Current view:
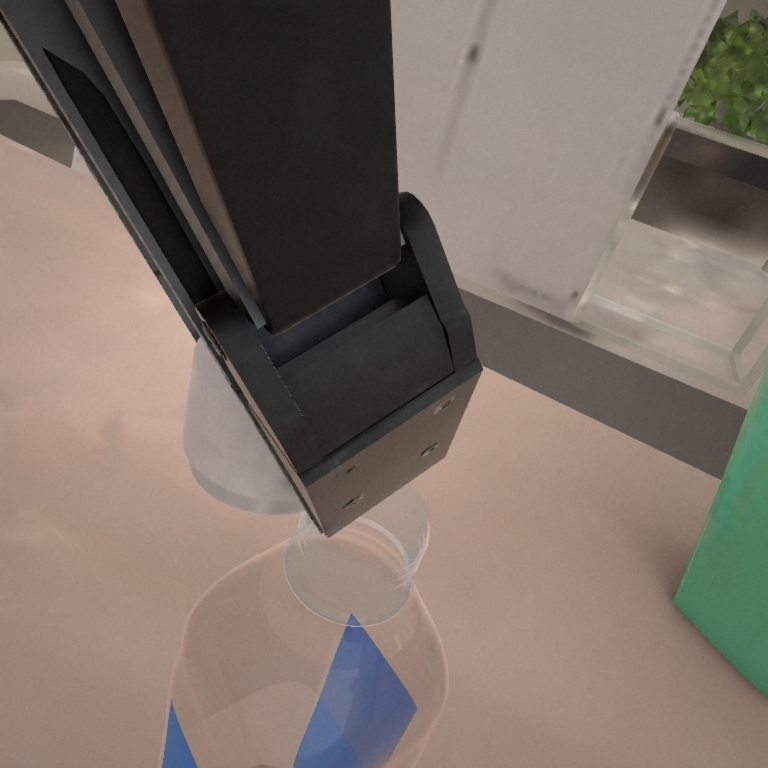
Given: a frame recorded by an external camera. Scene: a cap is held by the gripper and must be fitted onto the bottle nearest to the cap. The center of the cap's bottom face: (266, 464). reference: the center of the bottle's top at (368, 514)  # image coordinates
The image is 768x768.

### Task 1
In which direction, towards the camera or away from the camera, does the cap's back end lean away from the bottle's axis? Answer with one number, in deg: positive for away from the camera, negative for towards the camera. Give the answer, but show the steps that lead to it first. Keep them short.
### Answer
Bottom at (266, 464)
10 mm back along its center line: (274, 421)
If it were straight, that would be at (275, 424)
The difference has a component of 2.8 px away from the camera
At about 3.39 px/mm, that's 2.8 / 3.39 = 0.8 mm
Its back end leans asin(0.8 / 10) = 5° that way, so its bottom points towards the camera
Final answer: 5
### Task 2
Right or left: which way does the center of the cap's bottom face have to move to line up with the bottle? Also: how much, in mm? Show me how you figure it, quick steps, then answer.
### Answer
Bottom at (266, 464), bottle at (368, 514)
Gap along the axis ≈ 7.3 mm
Pushed straight on, it lands at (260, 491)
Its miss has a component of 110.5 px left
Scale that way ≈ 4.93 px/mm
Offset = 110.5 / 4.93 = 22.4 mm
Final answer: Right, 22.4 mm
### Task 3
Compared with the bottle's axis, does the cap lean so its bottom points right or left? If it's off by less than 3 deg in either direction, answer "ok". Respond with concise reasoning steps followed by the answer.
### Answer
Bottom at (266, 464)
10 mm back along its center line: (274, 421)
If it were straight, that would be at (275, 424)
The difference has a component of 1.2 px left
At about 5.4 px/mm, that's 1.2 / 5.4 = 0.2 mm
Its back end leans asin(0.2 / 10) = 1° that way, so its bottom points right
Final answer: ok
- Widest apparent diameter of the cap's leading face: 152 px
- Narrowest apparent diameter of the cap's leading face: 92 px
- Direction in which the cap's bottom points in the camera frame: [-0.25, 0.85, 0.46]
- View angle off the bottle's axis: 46 deg
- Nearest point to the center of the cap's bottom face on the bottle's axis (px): (378, 489)
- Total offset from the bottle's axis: 22.5 mm
